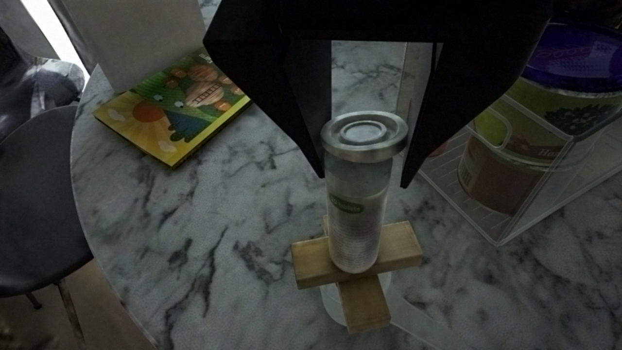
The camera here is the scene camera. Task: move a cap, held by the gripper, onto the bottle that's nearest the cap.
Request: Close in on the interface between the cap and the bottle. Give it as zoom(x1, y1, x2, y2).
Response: zoom(270, 90, 400, 220)
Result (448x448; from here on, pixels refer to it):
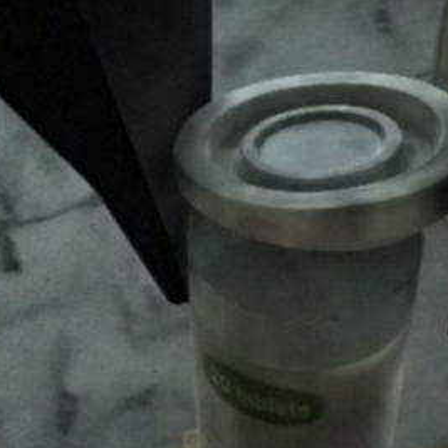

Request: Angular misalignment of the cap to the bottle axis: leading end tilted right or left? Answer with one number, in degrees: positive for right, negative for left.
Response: 1

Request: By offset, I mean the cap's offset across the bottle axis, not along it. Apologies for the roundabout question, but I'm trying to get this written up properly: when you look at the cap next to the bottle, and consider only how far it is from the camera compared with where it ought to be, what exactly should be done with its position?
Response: Move it closer to the camera

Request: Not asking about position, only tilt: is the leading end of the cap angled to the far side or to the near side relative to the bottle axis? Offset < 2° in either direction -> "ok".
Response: Near side

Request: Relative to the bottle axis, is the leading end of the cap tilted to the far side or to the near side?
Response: Near side

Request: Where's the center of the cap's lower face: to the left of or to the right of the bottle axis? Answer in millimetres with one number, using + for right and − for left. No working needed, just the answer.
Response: 2
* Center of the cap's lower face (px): (322, 182)
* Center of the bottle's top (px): (304, 231)
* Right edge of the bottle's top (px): (425, 238)
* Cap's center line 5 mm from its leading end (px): (324, 145)
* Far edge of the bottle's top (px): (309, 150)
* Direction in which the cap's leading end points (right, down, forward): [0.06, 0.80, 0.60]
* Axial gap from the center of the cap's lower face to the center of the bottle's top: 5 mm
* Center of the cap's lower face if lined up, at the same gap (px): (305, 201)
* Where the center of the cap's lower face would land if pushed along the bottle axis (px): (320, 212)
